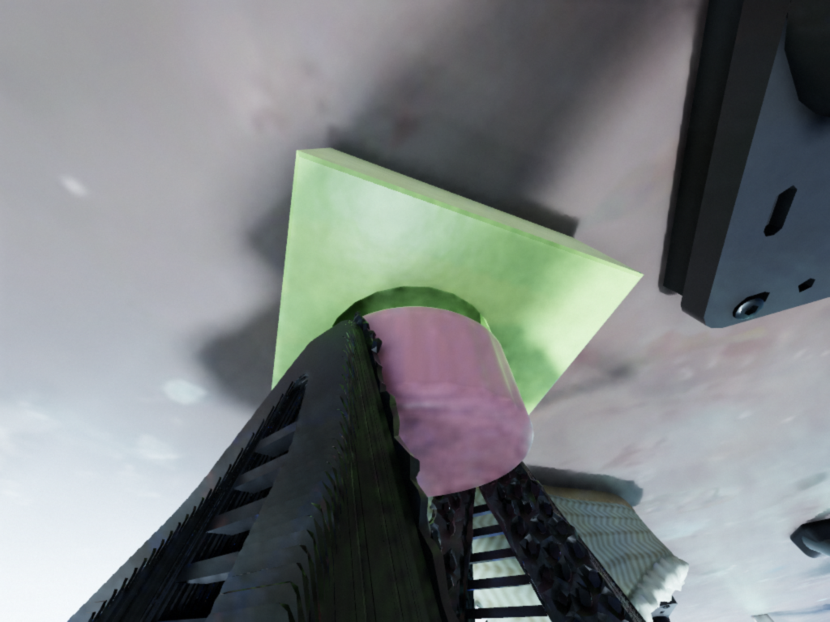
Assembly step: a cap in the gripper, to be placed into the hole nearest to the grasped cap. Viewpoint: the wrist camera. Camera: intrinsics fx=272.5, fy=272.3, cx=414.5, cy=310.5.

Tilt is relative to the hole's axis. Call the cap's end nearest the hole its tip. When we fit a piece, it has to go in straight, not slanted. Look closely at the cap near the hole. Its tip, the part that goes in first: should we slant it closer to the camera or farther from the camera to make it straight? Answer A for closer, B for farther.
B
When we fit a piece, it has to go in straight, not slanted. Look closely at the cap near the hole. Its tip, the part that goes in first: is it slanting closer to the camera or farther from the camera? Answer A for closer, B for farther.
A
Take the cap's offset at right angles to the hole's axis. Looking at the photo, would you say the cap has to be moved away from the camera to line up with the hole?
Yes
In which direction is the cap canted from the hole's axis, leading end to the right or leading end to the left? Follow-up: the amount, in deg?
right, 1 deg
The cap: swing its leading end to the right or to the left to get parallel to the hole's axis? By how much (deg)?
left, 1 deg
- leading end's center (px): x=410, y=371
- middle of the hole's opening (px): x=410, y=362
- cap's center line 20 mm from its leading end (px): x=414, y=439
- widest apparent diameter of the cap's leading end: 182 px
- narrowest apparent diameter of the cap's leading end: 113 px
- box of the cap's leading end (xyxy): [318, 302, 500, 415]
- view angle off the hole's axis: 42 deg
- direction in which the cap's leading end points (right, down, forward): [-0.05, -0.66, 0.75]
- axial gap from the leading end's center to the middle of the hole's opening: 7.7 mm
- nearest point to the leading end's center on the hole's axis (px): x=411, y=379
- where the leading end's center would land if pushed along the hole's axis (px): x=409, y=353
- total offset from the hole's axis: 3.5 mm
